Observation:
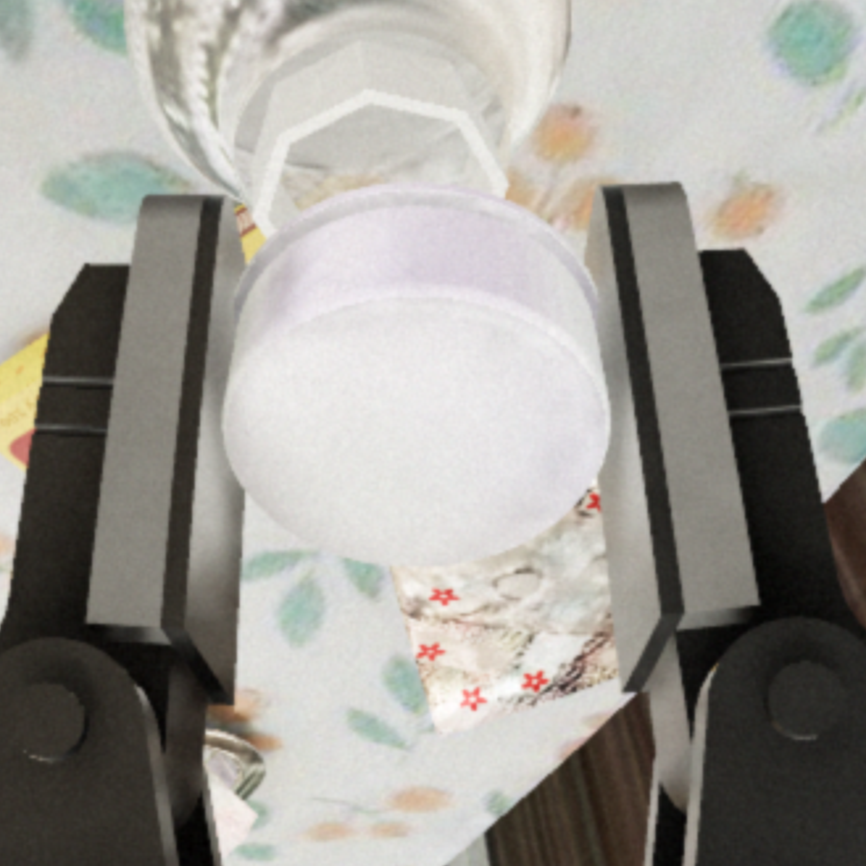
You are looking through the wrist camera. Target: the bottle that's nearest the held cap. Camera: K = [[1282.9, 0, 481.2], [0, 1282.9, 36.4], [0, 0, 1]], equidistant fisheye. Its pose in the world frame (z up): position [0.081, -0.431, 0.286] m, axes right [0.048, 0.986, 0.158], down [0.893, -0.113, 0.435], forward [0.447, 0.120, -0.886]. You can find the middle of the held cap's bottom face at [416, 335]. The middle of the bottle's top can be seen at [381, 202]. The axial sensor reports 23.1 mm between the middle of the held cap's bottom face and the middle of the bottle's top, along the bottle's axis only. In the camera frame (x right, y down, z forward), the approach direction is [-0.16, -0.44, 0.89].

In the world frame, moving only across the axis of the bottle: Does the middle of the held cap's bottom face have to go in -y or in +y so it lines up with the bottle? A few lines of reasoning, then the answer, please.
Move right ≈ -1.0 mm, along [-0.06, 1.00, 0.00]
Move away from the camera ≈ 1.4 mm, along [1.00, 0.06, 0.00]
y: -1.0 × 1.0 + 1.4 × 0.06 = -0.9 mm
Final answer: -y
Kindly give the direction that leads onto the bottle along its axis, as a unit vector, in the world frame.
[0.00, 0.00, -1.00]
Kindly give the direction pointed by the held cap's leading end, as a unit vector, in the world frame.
[0.01, 0.11, -0.99]
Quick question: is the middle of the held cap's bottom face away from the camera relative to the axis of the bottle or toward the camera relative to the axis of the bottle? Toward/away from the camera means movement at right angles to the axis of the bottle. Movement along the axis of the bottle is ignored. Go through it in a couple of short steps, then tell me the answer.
Leading end at [416, 335], bottle at [381, 202]
Gap along the axis ≈ 23.1 mm
Pushed straight on, it lands at [389, 189]
Its miss has a component of 11.7 px toward the camera
Scale that way ≈ 8.36 px/mm
Offset = 11.7 / 8.36 = 1.4 mm
Final answer: Toward
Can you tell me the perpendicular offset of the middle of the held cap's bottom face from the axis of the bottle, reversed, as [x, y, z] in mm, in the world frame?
[1.5, -1.0, 0.0]
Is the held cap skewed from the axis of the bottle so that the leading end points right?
Yes
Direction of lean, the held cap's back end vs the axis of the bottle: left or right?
Left
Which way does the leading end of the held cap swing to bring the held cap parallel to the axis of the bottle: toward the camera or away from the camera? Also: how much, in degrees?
1 degree toward
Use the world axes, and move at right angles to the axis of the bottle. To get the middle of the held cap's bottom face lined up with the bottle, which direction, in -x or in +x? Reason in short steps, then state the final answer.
Move right ≈ -1.0 mm, along [-0.06, 1.00, 0.00]
Move away from the camera ≈ 1.4 mm, along [1.00, 0.06, 0.00]
x: -1.0 × -0.06 + 1.4 × 1.0 = 1.5 mm
Final answer: +x
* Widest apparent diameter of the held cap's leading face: 370 px
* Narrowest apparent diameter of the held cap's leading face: 286 px
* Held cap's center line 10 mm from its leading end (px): [417, 415]
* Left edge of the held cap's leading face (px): [234, 353]
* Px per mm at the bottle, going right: 10.0
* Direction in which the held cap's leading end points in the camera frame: [-0.05, -0.44, 0.90]
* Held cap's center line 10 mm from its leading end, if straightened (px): [431, 415]
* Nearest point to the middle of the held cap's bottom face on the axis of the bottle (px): [406, 350]
